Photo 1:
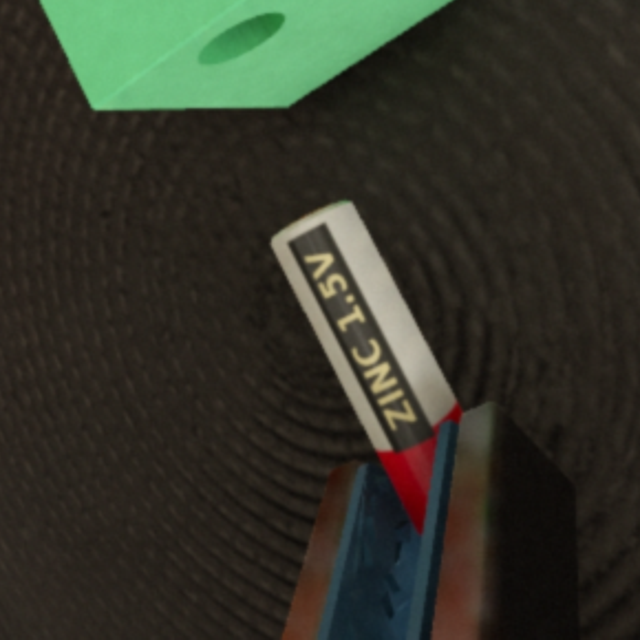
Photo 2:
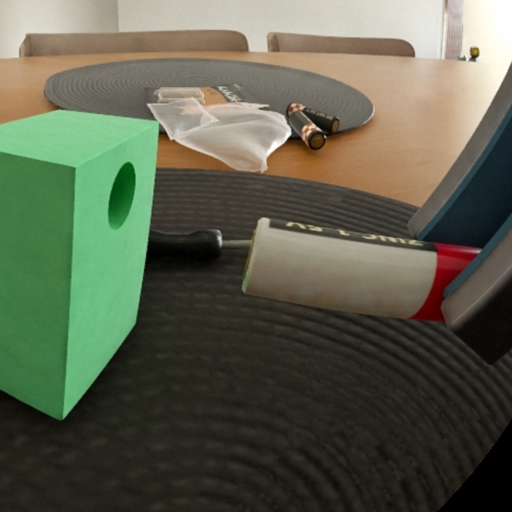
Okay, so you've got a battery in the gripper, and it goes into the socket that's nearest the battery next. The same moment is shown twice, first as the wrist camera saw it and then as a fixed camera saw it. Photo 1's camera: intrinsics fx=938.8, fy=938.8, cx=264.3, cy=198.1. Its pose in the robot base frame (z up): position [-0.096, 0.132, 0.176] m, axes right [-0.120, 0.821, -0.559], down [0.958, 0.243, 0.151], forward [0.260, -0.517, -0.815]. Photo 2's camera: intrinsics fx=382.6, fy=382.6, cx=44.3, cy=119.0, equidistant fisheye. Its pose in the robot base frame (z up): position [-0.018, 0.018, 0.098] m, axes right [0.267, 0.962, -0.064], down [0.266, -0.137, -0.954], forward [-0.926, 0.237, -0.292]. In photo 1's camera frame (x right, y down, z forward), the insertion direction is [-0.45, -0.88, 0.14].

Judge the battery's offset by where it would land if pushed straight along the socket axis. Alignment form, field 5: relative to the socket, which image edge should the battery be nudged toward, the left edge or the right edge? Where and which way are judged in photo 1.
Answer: Right edge
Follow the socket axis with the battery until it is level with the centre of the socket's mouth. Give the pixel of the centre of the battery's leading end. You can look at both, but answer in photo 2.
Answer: [110, 224]
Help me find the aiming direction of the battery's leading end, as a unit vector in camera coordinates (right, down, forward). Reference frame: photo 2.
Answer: [-0.83, -0.12, 0.54]
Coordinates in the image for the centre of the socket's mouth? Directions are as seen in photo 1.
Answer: [241, 39]
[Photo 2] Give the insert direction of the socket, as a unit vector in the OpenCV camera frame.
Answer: [-0.83, -0.11, 0.55]
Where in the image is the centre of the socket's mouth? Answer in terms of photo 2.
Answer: [122, 196]
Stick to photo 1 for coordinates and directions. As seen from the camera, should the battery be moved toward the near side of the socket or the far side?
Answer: near
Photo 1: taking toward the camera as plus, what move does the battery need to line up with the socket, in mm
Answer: +6.1 mm
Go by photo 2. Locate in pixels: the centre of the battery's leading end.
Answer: [248, 254]
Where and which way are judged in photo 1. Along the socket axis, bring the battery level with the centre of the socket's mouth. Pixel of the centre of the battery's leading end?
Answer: [227, 59]
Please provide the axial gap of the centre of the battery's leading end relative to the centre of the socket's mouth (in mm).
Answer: 28.1
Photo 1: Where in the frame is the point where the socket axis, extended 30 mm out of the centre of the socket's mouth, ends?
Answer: [331, 215]
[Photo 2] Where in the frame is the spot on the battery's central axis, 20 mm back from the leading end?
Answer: [349, 271]
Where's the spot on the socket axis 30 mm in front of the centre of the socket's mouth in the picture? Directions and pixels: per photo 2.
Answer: [264, 223]
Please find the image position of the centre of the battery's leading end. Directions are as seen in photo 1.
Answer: [308, 217]
